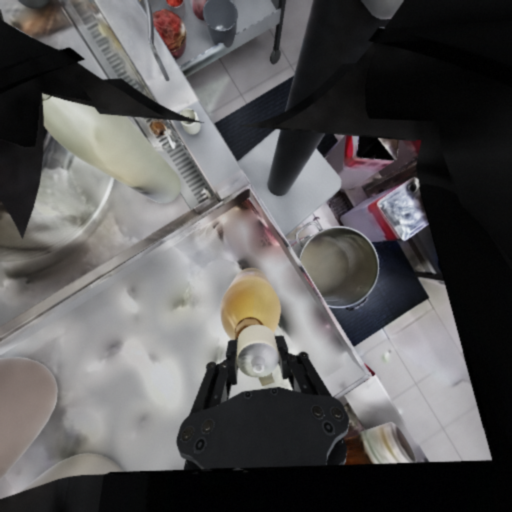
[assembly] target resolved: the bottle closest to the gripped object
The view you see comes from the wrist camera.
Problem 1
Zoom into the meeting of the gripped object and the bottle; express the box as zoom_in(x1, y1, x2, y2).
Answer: zoom_in(200, 290, 300, 390)
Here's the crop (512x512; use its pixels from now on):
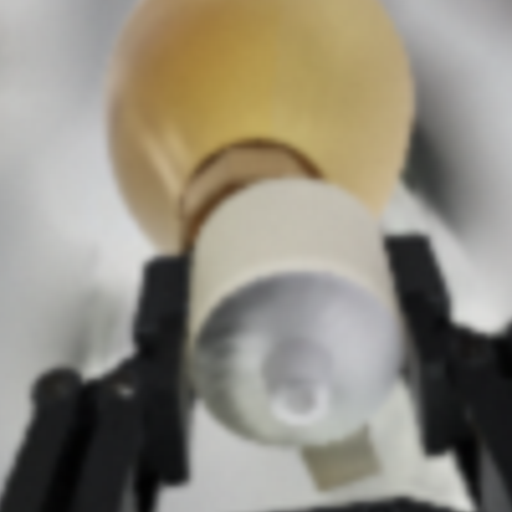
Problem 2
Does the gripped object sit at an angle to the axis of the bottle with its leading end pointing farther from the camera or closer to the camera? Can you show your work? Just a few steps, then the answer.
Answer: If it were straight, the gripped object would be seen about 28° from end-on
It's seen about 39° from end-on
Its rear end leans 39 - 28 = 11° farther from the camera, so its leading end points closer to the camera
=> closer
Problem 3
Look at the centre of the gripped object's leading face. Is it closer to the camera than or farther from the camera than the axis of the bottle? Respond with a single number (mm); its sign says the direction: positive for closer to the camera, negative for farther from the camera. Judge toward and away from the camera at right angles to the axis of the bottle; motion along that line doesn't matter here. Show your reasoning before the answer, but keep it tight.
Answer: Leading end at [289, 259], bottle at [254, 250]
Gap along the axis ≈ 4.5 mm
Pushed straight on, it lands at [288, 247]
Its miss has a component of 0.8 px closer to the camera
Scale that way ≈ 5.07 px/mm
Offset = 0.8 / 5.07 = 0.2 mm
=> 0.2
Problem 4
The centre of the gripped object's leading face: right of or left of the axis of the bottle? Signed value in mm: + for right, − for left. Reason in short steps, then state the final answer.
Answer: Leading end at [289, 259], bottle at [254, 250]
Gap along the axis ≈ 4.5 mm
Pushed straight on, it lands at [288, 247]
Its miss has a component of 33.6 px right
Scale that way ≈ 5.11 px/mm
Offset = 33.6 / 5.11 = 6.6 mm
=> 6.6
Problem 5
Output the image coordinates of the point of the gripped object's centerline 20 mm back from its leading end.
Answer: [295, 344]
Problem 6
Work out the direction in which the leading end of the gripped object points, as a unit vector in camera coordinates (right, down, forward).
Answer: [-0.05, -0.21, 0.98]
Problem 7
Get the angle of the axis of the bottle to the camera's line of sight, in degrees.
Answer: 27
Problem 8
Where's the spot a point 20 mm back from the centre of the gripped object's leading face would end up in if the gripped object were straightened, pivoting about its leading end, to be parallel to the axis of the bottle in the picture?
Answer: [294, 322]
